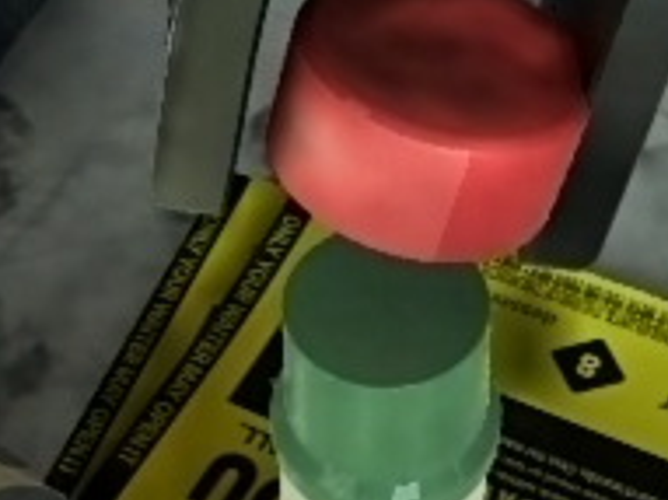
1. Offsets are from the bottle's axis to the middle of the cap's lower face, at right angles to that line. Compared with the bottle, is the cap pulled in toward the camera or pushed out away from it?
Pulled in
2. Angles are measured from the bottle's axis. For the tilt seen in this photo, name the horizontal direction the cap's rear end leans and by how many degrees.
Right, 14°
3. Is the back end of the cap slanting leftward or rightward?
It slants rightward.
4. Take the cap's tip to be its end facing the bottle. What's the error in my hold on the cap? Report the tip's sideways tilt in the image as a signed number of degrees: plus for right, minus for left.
-14°
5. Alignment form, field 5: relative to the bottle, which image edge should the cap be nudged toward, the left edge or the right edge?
Left edge
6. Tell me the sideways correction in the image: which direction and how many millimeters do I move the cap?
Left, 2 mm
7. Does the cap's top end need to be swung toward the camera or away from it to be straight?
The top end needs to be swung toward the camera.
